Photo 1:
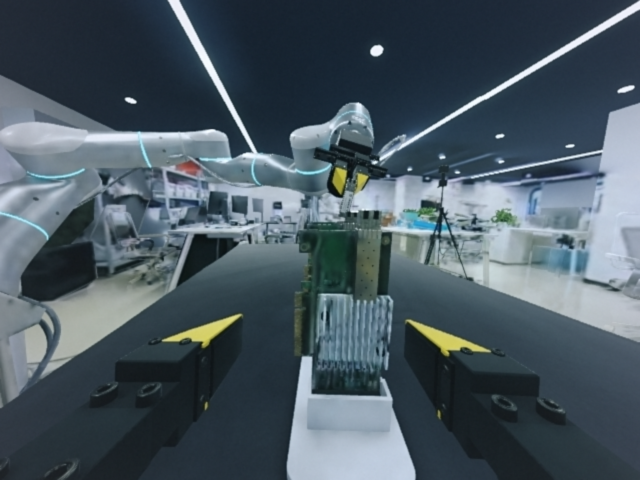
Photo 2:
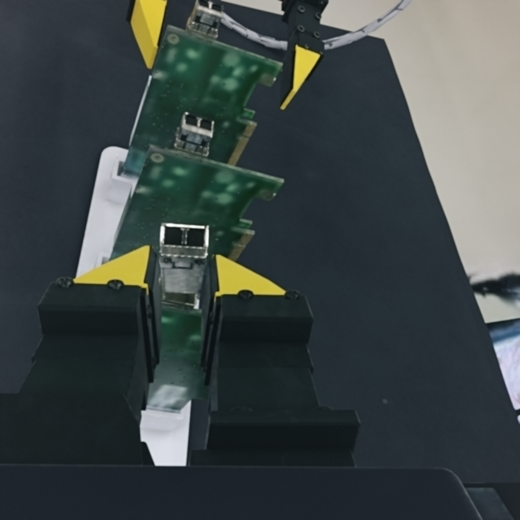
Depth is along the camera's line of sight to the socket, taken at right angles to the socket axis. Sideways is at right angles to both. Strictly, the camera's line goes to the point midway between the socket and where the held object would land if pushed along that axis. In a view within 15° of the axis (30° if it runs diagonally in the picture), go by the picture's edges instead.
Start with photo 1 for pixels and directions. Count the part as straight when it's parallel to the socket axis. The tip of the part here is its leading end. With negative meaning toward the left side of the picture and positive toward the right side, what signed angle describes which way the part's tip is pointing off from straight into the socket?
-12°
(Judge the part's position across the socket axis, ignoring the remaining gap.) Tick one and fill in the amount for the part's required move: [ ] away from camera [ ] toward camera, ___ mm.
Toward camera, 1.5 mm
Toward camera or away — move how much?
1.5 mm toward the camera.
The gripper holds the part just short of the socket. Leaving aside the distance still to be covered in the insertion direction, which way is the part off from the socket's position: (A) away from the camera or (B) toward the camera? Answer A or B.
A
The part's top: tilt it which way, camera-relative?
Toward the camera.
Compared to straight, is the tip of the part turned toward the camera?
Yes
